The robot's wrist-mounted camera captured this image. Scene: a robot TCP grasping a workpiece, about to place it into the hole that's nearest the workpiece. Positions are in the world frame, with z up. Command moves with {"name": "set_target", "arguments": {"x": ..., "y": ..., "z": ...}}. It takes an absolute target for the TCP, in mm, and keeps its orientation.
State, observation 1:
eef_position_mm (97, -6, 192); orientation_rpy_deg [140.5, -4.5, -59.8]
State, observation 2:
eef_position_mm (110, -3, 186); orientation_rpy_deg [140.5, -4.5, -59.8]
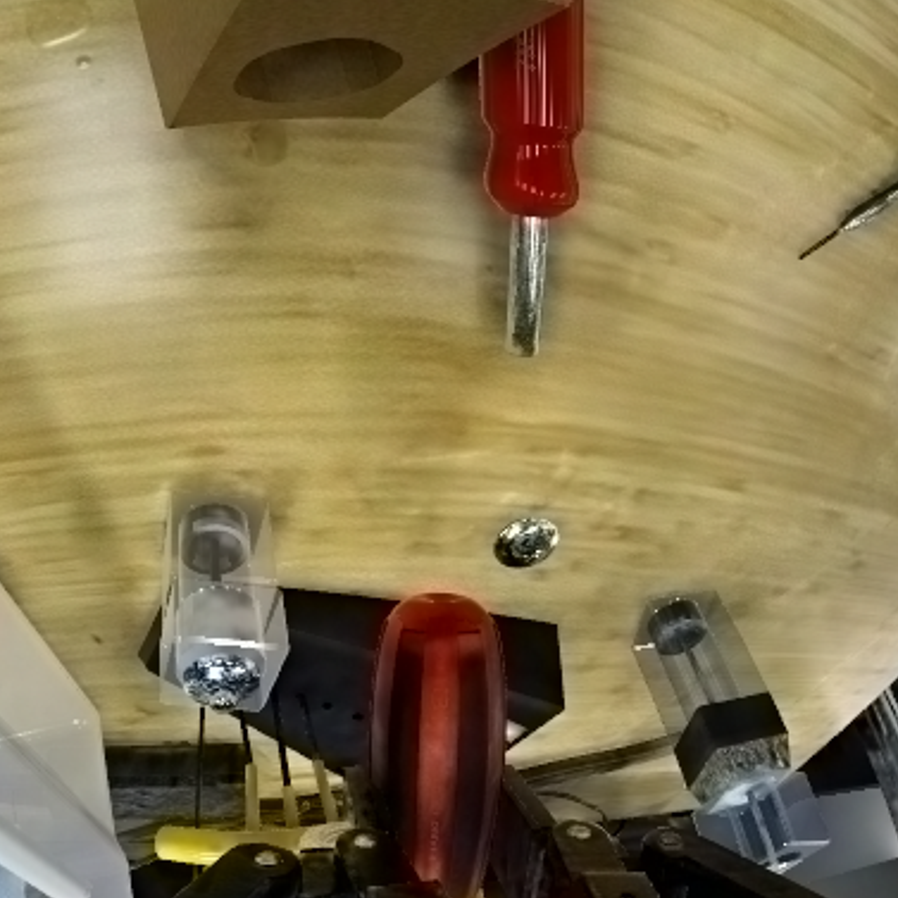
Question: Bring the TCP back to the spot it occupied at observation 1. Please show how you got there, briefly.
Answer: Now at (110, -3, 186)
Move by (-13, -3, 6)
x: 110 - 13 = 97
y: -3 - 3 = -6
z: 186 + 6 = 192
=> {"name": "set_target", "arguments": {"x": 97, "y": -6, "z": 192}}
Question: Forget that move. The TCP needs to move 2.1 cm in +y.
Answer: {"name": "set_target", "arguments": {"x": 110, "y": 18, "z": 186}}
